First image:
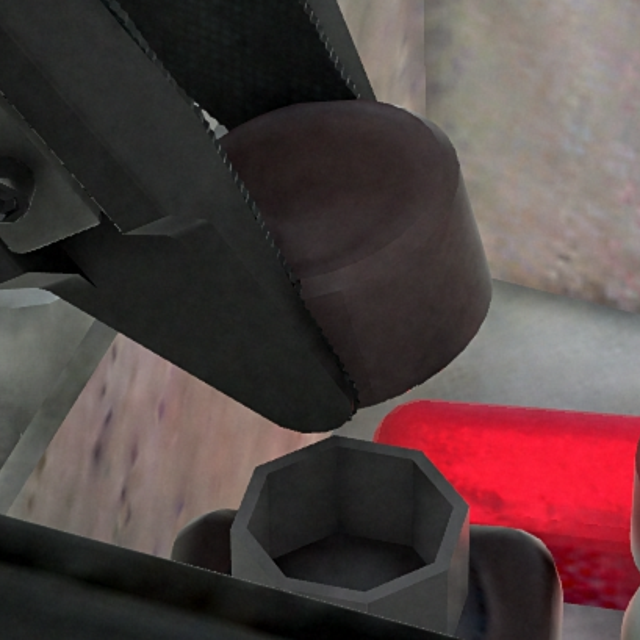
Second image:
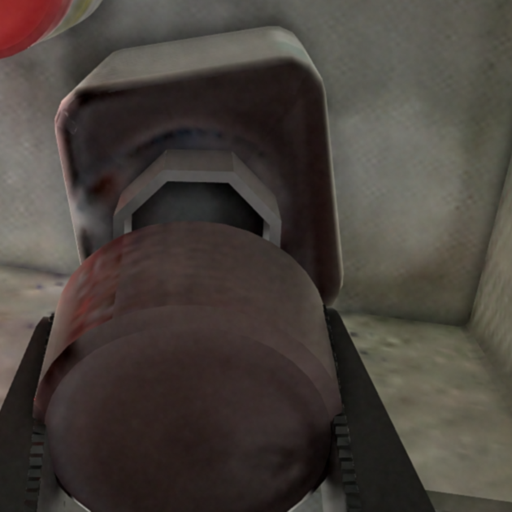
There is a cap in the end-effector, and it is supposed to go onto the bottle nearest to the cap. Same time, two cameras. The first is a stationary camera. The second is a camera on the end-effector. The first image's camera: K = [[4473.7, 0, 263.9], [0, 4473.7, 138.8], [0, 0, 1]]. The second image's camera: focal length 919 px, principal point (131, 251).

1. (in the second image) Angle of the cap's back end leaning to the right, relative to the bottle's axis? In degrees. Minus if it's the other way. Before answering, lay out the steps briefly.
Leading end at (189, 335)
10 mm back along its center line: (189, 402)
If it were straight, that would be at (186, 380)
The difference has a component of 4.2 px to the right
At about 11.02 px/mm, that's 4.2 / 11.02 = 0.4 mm
Its back end leans asin(0.4 / 10) = 2° that way, so its leading end points to the left
Answer: 2
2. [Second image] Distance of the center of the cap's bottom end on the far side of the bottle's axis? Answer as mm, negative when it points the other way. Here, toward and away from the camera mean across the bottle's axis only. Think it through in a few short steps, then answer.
The second image: leading end at (189, 335), bottle at (195, 251)
The first image: leading end at (345, 316), bottle at (350, 517)
Let g be the gap along the axis, d the offset away from the second image's camera, and s the offset to the right in the second image
s ≈ -0.2 mm
In the second image it looks 8.5 mm out along the axis: 0.32 g + 0.95 d = 8.5
In the first image it looks 18.1 mm out along the axis: 0.71 g + 0.2 d - 0.67 s = 18.1
Solving: g = 25.2 mm, d = 0.5 mm
Answer: 0.5
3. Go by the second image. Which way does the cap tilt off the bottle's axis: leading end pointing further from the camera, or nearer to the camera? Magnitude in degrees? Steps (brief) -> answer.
If it were straight, the cap would be seen about 24° from end-on
It's seen about 37° from end-on
Its back end leans 37 - 24 = 13° further from the camera, so its leading end points nearer to the camera
Answer: 13° nearer
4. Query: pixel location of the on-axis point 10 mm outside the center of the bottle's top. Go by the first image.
(350, 440)
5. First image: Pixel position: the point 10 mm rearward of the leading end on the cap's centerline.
(318, 233)
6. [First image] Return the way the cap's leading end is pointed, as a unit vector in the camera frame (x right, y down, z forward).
[0.25, 0.76, 0.60]
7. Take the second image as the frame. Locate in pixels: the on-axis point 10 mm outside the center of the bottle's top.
(194, 279)
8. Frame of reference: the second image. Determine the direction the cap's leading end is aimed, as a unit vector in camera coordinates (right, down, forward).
[0.05, -0.53, 0.84]
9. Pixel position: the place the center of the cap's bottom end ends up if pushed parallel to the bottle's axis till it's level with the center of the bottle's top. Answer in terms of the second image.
(194, 254)
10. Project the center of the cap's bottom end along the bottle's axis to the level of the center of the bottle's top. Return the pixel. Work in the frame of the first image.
(347, 515)
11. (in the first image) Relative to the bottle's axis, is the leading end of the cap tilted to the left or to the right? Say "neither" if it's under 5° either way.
right
